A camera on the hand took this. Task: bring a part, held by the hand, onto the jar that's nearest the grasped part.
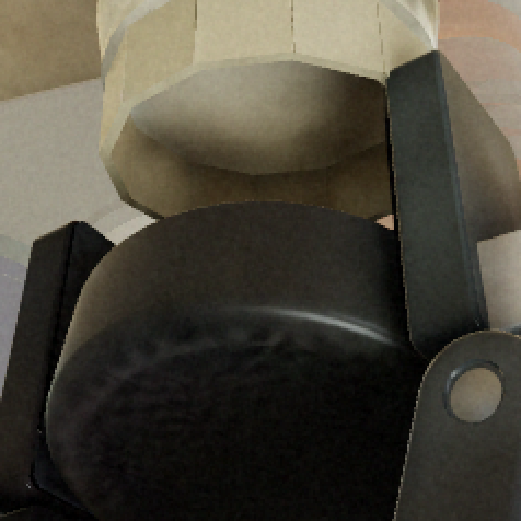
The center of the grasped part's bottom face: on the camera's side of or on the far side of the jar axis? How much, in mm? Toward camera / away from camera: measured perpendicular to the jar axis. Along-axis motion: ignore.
Far side, 6 mm
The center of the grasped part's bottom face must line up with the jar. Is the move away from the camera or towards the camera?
Towards
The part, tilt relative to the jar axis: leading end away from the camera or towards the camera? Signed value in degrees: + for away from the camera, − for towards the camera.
+15
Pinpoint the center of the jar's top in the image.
(272, 161)
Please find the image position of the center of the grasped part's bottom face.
(280, 351)
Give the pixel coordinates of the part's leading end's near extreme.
(281, 198)
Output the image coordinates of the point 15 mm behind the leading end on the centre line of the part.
(269, 465)
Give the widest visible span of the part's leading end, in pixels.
417 px
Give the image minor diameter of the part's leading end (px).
271 px
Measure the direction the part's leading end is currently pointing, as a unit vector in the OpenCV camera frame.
[0.07, -0.59, 0.80]
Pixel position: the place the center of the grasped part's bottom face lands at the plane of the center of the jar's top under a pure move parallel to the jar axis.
(274, 188)
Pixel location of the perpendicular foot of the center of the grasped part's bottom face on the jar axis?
(278, 328)
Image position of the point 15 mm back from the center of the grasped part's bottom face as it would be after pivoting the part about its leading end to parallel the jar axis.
(284, 482)
